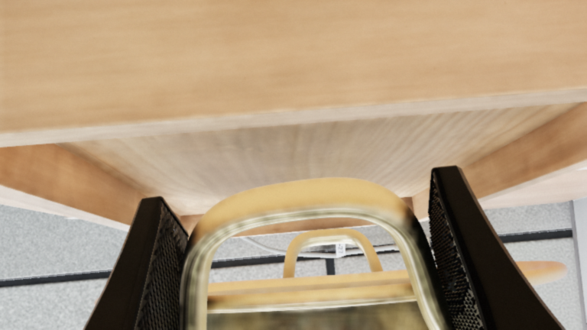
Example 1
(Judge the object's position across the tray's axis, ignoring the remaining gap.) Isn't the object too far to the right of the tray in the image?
Yes
